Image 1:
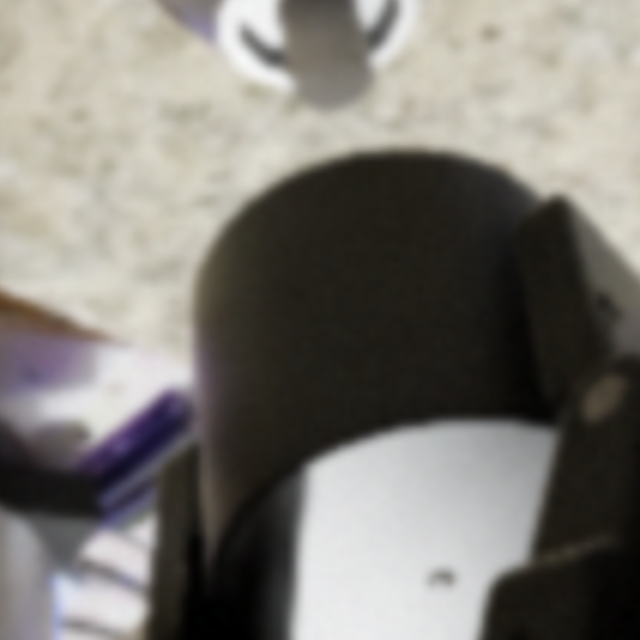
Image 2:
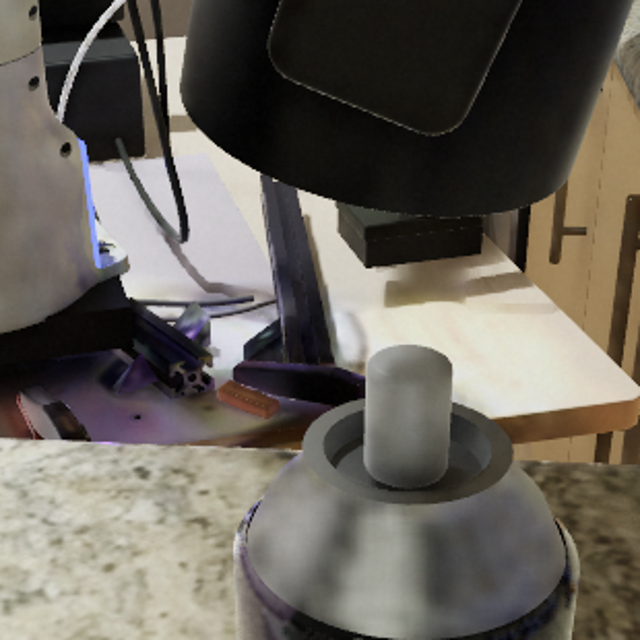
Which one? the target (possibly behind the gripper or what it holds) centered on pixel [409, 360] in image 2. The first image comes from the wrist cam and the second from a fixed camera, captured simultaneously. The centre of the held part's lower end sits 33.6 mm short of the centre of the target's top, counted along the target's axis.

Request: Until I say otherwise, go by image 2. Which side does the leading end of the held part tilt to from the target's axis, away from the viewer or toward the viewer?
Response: Away
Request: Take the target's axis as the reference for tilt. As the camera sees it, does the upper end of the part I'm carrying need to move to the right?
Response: No
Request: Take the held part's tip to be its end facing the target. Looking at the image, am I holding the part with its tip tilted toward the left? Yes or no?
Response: Yes
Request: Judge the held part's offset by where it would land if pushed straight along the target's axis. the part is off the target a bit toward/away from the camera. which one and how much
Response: away, 4.1 mm
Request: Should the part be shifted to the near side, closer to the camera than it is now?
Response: Yes
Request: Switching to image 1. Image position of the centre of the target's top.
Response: (335, 87)
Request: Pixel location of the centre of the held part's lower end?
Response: (386, 306)
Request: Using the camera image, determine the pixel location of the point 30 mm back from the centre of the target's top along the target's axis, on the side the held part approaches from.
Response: (374, 255)
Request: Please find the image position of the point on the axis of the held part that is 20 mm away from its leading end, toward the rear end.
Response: (406, 412)
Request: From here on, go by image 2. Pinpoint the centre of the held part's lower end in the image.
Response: (375, 115)
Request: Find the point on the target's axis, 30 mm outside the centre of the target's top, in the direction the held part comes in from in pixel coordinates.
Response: (417, 152)
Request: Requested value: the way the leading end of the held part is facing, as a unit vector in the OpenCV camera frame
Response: [-0.13, 0.78, 0.62]
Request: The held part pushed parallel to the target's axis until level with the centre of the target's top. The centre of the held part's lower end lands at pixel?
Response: (370, 346)
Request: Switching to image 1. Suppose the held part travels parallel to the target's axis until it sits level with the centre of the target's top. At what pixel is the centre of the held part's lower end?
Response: (342, 118)
